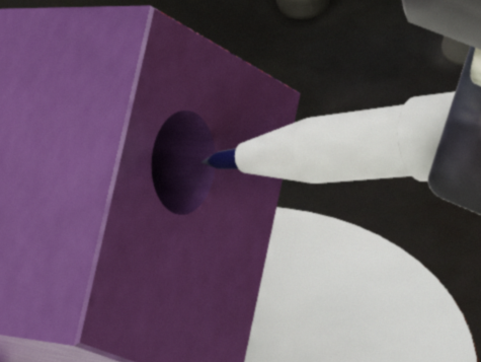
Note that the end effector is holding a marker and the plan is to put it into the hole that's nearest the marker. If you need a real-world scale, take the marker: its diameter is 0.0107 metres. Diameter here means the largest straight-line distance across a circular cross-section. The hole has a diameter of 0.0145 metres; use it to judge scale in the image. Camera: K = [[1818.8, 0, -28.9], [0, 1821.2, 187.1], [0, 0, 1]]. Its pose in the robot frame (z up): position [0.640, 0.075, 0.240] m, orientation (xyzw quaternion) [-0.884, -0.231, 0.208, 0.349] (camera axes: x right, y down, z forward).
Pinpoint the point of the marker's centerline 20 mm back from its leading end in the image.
(325, 149)
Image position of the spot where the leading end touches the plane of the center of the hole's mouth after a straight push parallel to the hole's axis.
(183, 161)
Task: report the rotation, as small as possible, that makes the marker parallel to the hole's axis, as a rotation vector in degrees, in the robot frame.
[2, 5, -6]
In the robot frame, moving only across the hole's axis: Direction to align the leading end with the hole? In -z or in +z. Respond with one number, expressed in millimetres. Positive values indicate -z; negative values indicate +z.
+0.3
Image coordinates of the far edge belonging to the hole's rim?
(215, 164)
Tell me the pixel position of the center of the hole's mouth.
(184, 162)
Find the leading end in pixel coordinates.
(200, 162)
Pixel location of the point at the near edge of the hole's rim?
(151, 160)
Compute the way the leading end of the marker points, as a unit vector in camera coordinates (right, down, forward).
[-0.73, 0.08, 0.68]
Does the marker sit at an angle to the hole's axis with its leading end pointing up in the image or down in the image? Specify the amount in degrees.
8 degrees down
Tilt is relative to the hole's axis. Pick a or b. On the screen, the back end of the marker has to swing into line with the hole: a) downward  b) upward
a
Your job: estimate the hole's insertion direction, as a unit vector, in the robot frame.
[-0.96, 0.00, -0.28]
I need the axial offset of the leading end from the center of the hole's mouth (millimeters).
3.0
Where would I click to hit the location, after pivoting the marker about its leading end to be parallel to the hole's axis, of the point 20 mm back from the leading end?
(323, 169)
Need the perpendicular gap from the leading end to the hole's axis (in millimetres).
0.3
